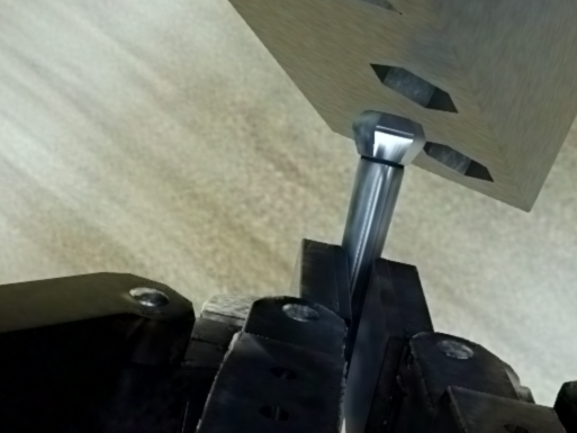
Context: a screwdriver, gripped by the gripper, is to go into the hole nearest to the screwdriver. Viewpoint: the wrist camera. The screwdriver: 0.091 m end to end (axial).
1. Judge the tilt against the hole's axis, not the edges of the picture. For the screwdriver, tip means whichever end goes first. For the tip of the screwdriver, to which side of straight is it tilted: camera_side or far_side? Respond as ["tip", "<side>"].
["tip", "camera_side"]

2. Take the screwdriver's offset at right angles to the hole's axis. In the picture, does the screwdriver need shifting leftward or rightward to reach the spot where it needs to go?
It needs shifting rightward.

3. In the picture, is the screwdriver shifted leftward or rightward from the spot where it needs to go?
It's shifted leftward.

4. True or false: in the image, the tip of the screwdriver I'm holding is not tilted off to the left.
False

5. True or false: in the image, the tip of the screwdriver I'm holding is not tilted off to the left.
False

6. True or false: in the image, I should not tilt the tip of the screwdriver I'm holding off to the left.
True

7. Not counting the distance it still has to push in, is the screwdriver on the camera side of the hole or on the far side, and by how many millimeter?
On the camera side, 5 mm.

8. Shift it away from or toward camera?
Away
